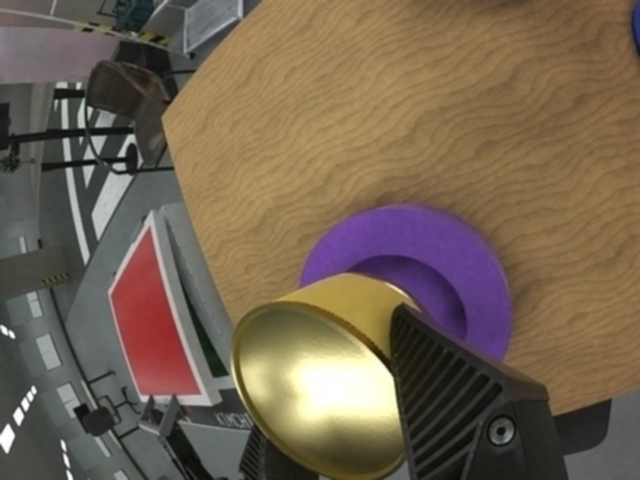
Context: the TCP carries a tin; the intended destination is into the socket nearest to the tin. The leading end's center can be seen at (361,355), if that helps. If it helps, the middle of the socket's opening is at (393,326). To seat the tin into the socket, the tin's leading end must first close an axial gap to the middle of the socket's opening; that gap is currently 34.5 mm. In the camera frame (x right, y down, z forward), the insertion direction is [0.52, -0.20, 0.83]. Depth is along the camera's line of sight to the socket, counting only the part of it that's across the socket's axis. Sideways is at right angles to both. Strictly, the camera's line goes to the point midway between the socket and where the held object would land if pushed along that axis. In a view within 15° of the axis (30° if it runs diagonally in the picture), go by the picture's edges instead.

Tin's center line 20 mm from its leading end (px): (336,378)
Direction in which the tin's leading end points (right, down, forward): [0.57, -0.15, 0.81]
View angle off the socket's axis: 33°
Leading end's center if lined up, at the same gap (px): (367,361)
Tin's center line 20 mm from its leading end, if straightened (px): (339,381)

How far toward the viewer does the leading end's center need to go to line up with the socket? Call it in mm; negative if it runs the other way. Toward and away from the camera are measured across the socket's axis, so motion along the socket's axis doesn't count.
-0.7

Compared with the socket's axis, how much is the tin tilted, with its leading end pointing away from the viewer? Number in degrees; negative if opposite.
0

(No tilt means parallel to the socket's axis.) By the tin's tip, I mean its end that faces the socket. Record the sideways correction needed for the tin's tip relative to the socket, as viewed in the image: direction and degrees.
Left, 4°

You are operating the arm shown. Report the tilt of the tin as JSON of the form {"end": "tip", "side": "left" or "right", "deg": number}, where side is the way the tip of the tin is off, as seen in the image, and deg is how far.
{"end": "tip", "side": "right", "deg": 4}
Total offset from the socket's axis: 3.8 mm
